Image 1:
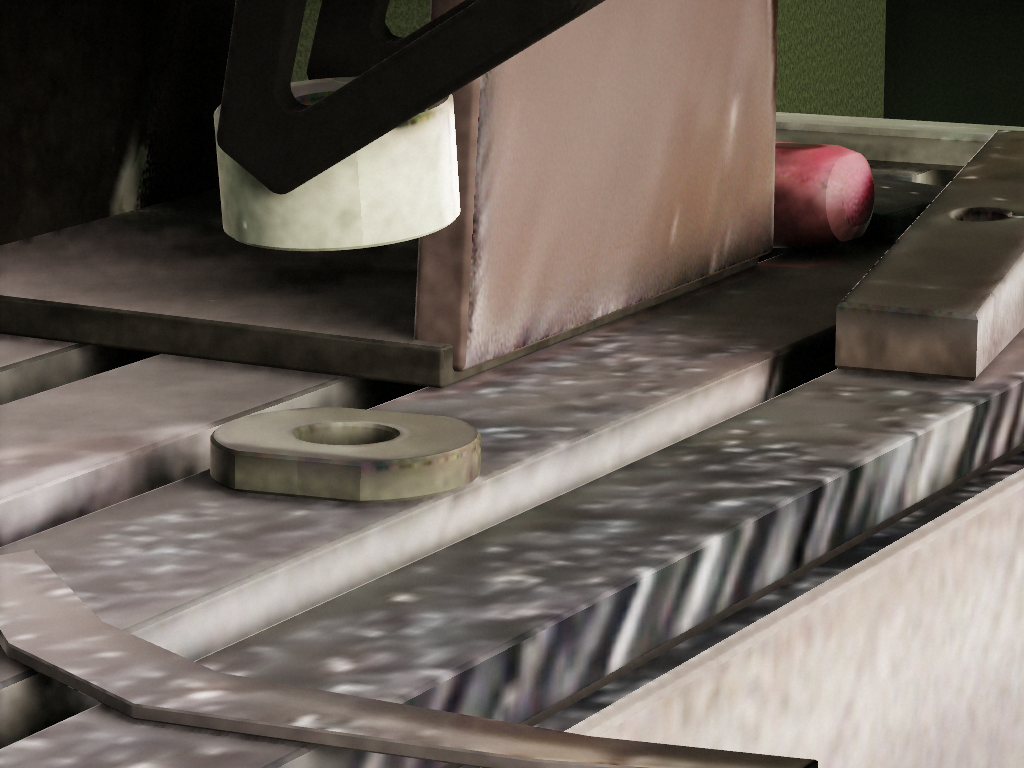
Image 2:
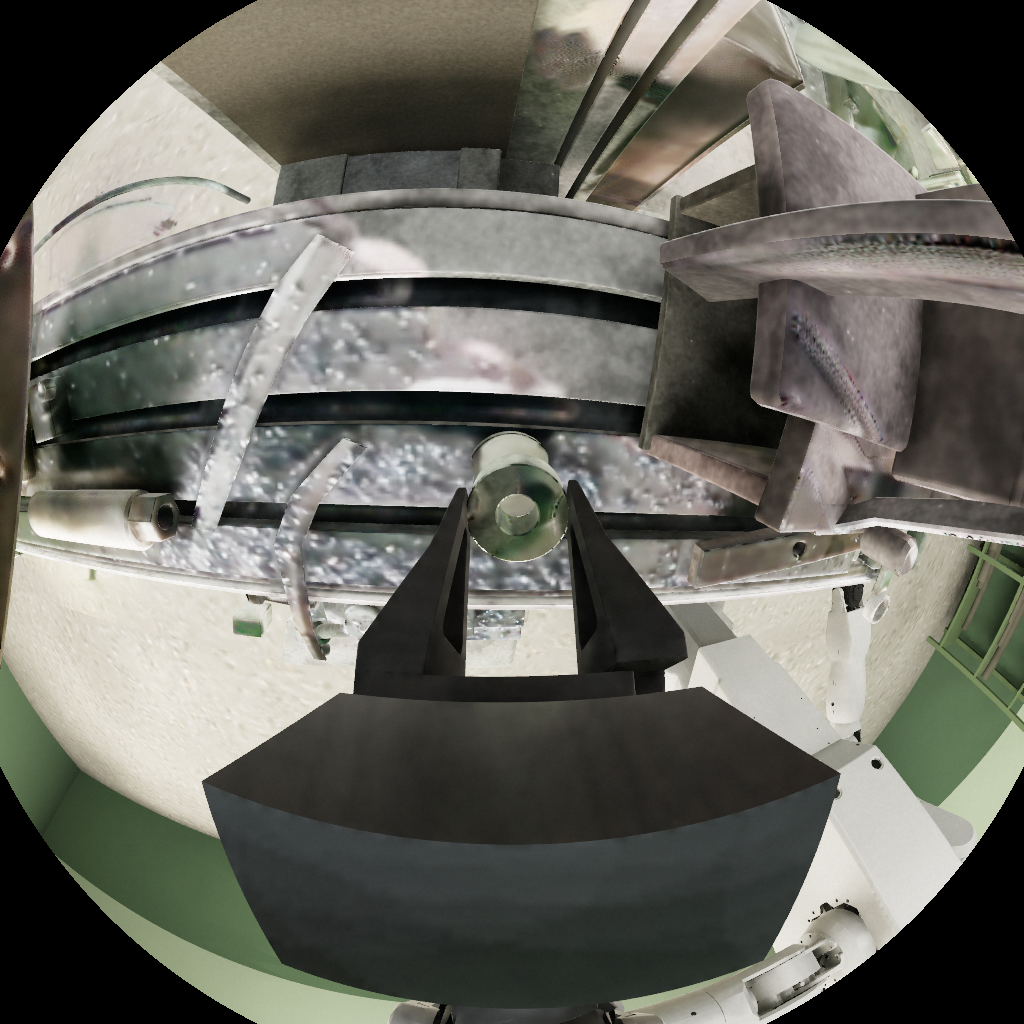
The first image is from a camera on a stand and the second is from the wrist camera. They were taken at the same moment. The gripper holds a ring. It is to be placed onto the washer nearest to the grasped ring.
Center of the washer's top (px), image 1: (345, 433)
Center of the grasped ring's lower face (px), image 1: (342, 221)
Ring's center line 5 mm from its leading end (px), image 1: (339, 192)
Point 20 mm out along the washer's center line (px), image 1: (345, 318)
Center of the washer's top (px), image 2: (510, 476)
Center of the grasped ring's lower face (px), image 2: (517, 499)
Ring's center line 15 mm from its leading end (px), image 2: (517, 510)
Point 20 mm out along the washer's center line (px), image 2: (514, 488)
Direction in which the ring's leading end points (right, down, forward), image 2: [0.02, -0.33, 0.94]
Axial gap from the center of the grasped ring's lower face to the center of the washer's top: 36.7 mm
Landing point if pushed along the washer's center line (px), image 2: (510, 476)
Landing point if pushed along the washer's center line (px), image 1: (343, 433)
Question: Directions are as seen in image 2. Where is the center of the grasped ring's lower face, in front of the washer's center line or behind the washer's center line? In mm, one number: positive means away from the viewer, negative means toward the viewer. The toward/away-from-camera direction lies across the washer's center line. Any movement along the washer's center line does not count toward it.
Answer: -0.5
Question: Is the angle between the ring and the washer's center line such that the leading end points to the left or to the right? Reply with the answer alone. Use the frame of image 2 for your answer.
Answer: Right
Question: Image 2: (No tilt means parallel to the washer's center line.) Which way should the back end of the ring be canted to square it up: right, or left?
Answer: It should be canted right.
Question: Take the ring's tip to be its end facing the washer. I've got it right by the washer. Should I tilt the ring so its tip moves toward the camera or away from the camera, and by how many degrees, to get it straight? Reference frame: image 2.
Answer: Tip toward the camera, 3°
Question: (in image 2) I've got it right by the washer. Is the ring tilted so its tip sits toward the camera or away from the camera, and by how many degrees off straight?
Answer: Tip away from the camera, 3°
